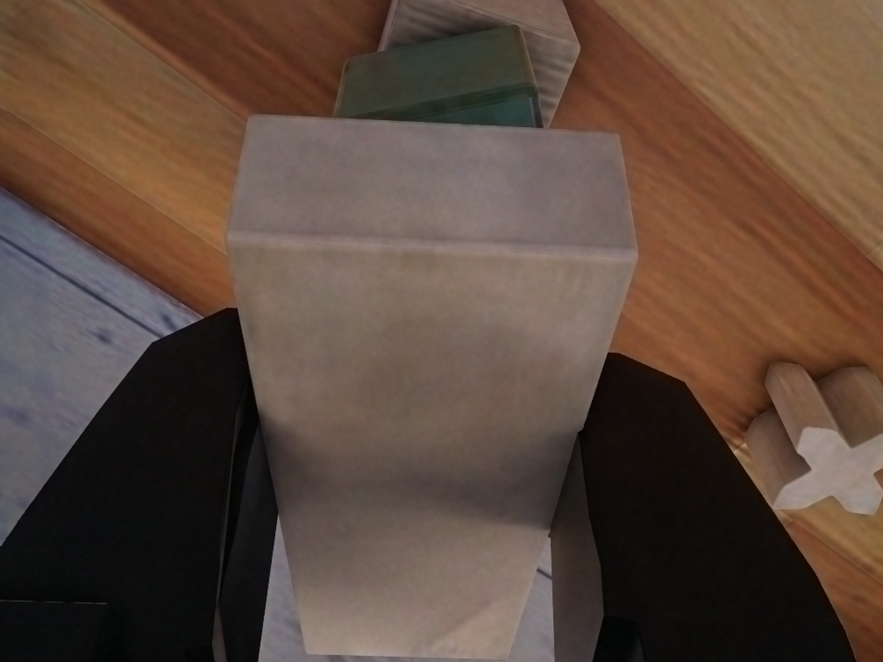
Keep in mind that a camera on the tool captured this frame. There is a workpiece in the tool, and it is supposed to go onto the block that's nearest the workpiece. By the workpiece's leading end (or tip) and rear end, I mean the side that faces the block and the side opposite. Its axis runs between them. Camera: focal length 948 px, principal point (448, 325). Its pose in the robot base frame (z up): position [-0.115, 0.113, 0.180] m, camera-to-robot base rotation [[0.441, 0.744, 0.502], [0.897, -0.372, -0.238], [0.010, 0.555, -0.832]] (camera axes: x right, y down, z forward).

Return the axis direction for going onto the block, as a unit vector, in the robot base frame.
[0.00, 0.00, -1.00]

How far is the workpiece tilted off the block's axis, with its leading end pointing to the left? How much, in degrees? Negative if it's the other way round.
-1

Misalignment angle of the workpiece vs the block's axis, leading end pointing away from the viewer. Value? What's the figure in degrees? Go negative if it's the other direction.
-19

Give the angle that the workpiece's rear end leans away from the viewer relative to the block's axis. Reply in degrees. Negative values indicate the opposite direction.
19

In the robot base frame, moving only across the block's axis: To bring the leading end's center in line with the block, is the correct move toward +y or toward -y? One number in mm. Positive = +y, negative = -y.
8.3

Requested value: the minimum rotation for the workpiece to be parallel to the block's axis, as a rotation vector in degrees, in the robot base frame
[-9, -17, 0]

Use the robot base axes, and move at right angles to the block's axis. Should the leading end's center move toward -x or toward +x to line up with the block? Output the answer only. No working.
-x

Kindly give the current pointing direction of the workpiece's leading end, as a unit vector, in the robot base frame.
[-0.28, 0.16, -0.94]

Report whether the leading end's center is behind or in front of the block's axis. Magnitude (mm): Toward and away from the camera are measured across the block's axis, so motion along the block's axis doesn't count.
Behind, 10.0 mm

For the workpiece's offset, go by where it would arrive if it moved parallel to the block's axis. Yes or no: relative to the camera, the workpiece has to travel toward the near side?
Yes

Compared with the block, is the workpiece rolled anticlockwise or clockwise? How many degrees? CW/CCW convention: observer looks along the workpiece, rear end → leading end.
Clockwise, 15 degrees

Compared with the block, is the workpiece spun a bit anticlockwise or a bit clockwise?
clockwise
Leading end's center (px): (418, 415)
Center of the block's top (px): (452, 203)
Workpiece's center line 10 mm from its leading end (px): (416, 492)
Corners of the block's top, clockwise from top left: (323, 124), (538, 81), (568, 275), (377, 309)
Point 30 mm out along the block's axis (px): (455, 319)
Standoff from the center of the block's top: 35.3 mm
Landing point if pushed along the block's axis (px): (422, 264)
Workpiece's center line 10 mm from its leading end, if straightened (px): (417, 474)
